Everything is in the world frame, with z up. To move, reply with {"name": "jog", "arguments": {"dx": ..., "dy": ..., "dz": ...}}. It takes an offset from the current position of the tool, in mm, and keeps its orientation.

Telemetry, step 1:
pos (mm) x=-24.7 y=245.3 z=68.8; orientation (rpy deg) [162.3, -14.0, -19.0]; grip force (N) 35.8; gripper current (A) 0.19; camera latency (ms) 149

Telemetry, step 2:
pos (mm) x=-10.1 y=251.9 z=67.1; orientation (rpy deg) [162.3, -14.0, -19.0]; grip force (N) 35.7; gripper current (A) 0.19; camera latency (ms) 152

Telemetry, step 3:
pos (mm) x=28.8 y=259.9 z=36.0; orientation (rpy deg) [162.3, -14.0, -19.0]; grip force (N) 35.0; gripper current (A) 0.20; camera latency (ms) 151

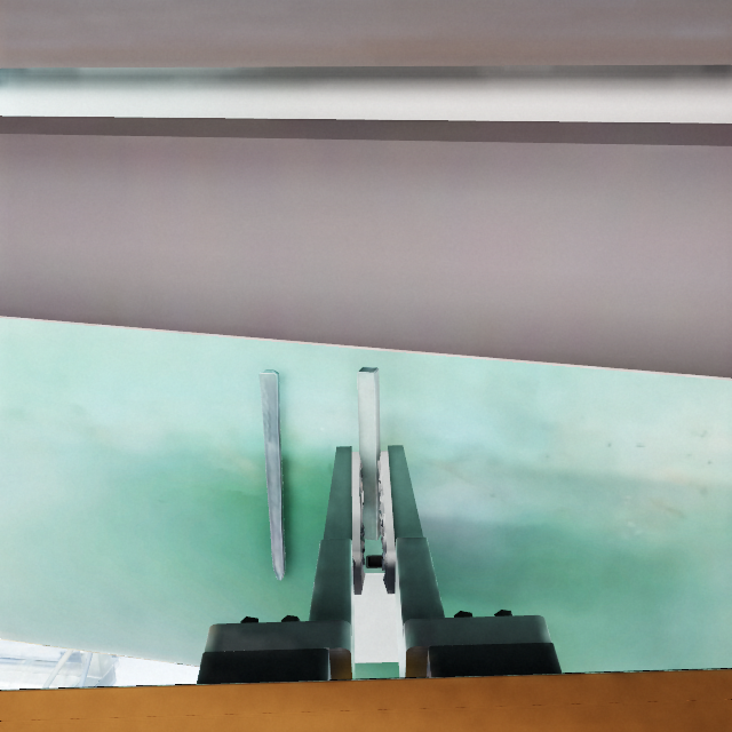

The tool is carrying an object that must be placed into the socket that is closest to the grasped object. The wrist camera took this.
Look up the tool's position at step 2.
x=-10.1 y=251.9 z=67.1
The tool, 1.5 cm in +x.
{"name": "jog", "arguments": {"dx": 15.0, "dy": 0.0, "dz": 0.0}}
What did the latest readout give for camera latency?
151 ms
